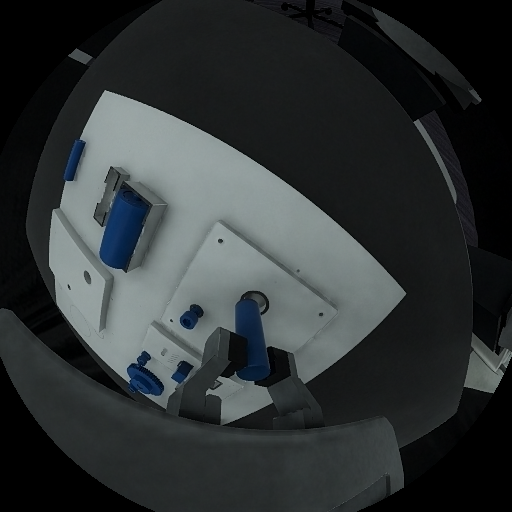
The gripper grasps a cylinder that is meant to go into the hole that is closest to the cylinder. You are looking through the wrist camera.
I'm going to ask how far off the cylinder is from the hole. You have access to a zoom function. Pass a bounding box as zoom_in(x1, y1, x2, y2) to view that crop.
zoom_in(160, 270, 300, 410)
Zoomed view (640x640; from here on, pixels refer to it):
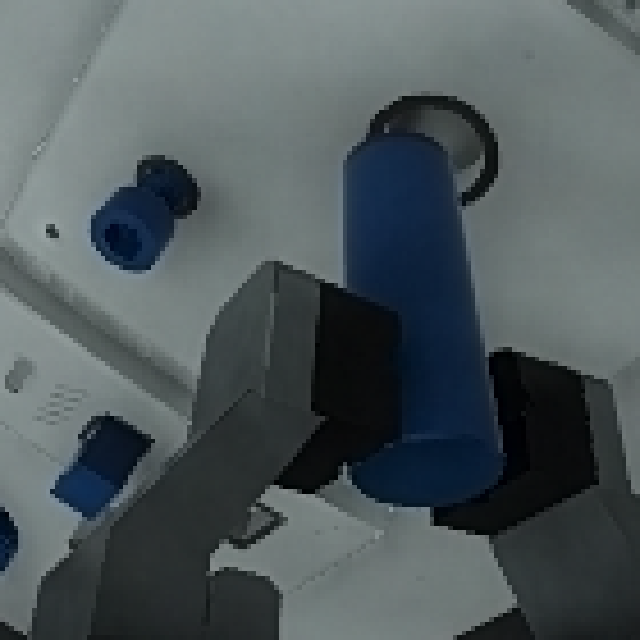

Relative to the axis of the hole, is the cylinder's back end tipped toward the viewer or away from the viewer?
Away

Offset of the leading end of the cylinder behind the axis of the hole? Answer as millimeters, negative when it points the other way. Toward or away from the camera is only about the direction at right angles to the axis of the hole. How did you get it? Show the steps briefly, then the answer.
Leading end at (398, 171), hole at (431, 154)
Gap along the axis ≈ 14.1 mm
Pushed straight in, it lands at (414, 126)
Its miss has a component of 21.4 px toward the viewer
Scale that way ≈ 5.4 px/mm
Offset = 21.4 / 5.4 = 4.0 mm
Answer: -4.0

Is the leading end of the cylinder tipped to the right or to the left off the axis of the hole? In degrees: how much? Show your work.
Leading end at (398, 171)
30 mm back along its center line: (411, 334)
If it were straight, that would be at (351, 301)
The difference has a component of 67.7 px to the right
At about 8.66 px/mm, that's 67.7 / 8.66 = 7.8 mm
Its back end leans asin(7.8 / 30) = 15° that way, so its leading end points to the left
Answer: 15° left

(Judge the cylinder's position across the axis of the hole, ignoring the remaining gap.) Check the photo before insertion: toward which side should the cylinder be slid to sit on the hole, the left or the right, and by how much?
The right, 4.0 mm

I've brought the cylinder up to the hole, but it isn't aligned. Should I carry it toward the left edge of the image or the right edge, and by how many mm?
The right edge, 4.0 mm

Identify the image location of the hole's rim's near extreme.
(446, 109)

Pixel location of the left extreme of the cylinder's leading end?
(343, 162)

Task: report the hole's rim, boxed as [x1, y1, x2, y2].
[379, 106, 484, 199]

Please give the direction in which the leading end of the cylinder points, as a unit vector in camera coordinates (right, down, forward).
[-0.09, -0.43, 0.90]
